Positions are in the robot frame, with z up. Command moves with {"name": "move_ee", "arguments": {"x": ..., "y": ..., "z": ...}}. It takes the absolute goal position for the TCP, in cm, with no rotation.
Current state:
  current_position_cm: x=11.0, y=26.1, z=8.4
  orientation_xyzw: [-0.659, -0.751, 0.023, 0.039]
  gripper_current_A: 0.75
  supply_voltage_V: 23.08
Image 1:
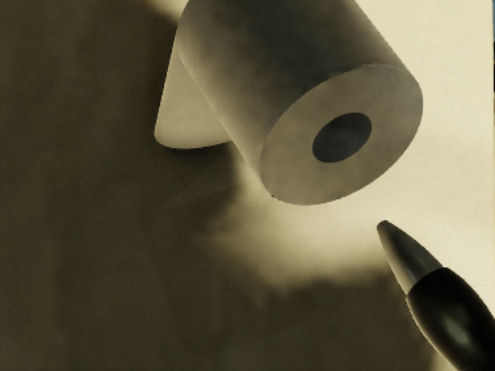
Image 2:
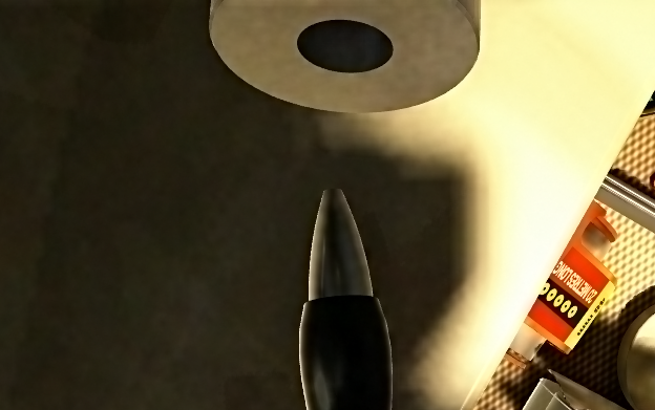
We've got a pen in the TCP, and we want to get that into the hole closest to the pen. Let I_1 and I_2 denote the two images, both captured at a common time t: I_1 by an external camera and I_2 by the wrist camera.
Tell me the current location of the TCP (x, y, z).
x=11.0, y=26.1, z=8.4

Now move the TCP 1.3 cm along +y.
{"name": "move_ee", "arguments": {"x": 11.0, "y": 27.4, "z": 8.4}}
